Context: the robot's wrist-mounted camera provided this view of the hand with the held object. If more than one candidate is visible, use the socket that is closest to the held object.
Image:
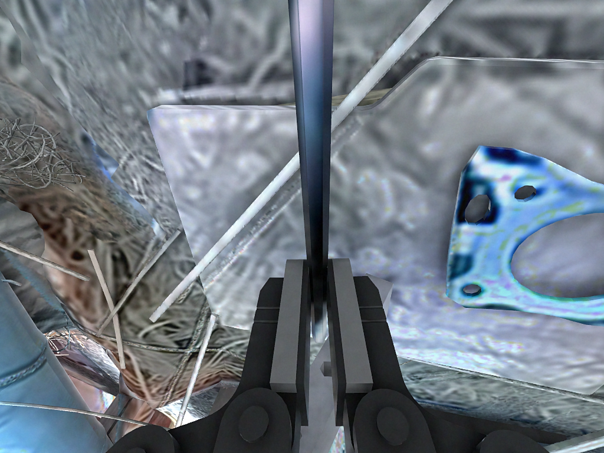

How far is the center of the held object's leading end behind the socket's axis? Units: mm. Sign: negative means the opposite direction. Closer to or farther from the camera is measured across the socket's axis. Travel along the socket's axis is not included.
7
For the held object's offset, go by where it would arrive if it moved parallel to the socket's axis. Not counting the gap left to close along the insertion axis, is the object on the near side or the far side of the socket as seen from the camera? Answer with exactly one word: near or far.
far
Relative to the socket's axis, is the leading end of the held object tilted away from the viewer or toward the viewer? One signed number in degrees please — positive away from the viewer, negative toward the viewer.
9.9
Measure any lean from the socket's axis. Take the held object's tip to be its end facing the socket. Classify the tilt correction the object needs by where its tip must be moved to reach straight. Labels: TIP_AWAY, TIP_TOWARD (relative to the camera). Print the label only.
TIP_TOWARD
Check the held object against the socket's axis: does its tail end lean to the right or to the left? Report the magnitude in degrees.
0.6° right
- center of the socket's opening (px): [328, 368]
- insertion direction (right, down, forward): [0.06, 0.80, 0.60]
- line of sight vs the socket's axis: 25.6°
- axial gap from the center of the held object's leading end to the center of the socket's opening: 13 mm
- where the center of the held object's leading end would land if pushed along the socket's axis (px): [319, 352]
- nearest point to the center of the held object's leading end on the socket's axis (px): [328, 353]
